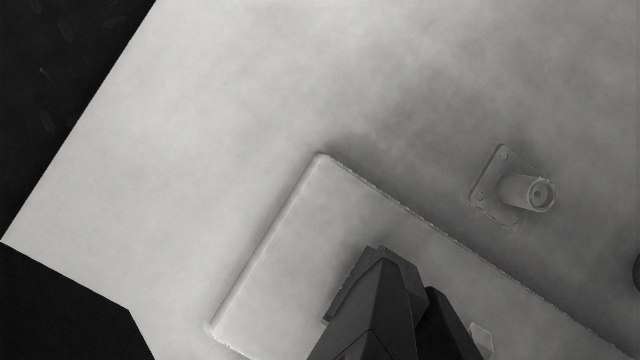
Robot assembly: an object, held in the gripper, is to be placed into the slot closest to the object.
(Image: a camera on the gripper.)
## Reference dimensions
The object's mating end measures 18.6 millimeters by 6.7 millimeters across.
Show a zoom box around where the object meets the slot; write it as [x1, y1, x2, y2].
[280, 190, 450, 360]
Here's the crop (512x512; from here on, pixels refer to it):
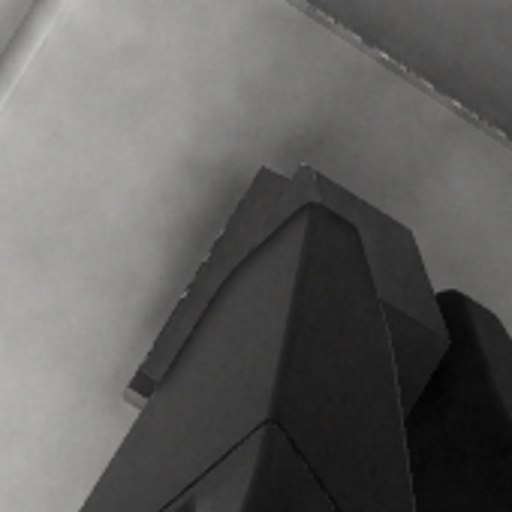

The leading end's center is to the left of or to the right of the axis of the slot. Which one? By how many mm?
0.0 mm

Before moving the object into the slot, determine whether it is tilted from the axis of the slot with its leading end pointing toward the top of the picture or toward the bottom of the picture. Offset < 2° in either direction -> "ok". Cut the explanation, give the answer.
ok

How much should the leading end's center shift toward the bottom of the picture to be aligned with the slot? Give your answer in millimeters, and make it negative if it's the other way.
2.9

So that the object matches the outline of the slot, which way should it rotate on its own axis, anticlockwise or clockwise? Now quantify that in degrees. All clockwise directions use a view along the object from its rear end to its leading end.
Clockwise, 1°

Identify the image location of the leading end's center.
(235, 287)

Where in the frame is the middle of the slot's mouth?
(223, 314)

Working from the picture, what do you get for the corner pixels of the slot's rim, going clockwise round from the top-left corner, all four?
(249, 187), (322, 233), (197, 440), (122, 396)

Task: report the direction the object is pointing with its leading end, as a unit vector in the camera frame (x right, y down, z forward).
[-0.30, -0.10, 0.95]

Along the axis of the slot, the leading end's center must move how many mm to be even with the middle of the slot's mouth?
2.7 mm

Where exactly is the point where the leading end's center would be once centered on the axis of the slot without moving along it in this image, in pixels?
(235, 322)

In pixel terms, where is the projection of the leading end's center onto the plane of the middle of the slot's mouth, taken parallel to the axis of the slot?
(223, 279)
